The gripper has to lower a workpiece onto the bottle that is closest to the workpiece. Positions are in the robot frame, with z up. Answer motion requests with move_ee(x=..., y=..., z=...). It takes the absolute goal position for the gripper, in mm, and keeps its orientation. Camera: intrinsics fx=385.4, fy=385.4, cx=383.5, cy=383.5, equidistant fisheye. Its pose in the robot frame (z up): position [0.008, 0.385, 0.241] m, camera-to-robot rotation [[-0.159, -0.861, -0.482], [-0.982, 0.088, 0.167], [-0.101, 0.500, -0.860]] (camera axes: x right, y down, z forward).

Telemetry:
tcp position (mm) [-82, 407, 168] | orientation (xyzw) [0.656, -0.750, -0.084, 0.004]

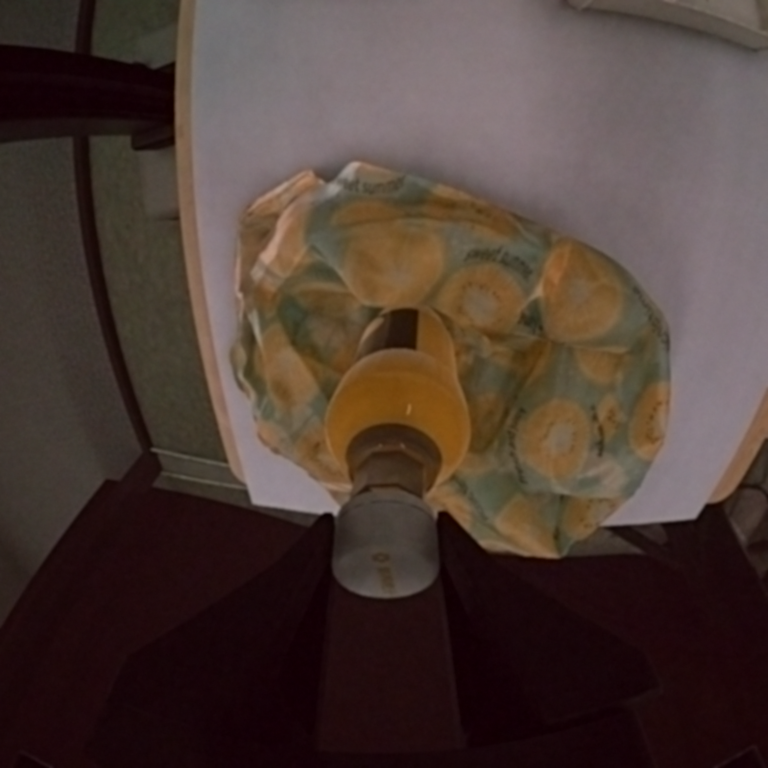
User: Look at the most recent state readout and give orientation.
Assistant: [0.656, -0.750, -0.084, 0.004]
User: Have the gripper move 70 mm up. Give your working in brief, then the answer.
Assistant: Now at [-82, 407, 168]
Move by [0, 0, 70]
x: -82 + 0 = -82
y: 407 + 0 = 407
z: 168 + 70 = 238
Answer: move_ee(x=-82, y=407, z=238)
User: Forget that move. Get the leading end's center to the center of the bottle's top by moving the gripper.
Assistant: move_ee(x=-84, y=407, z=161)
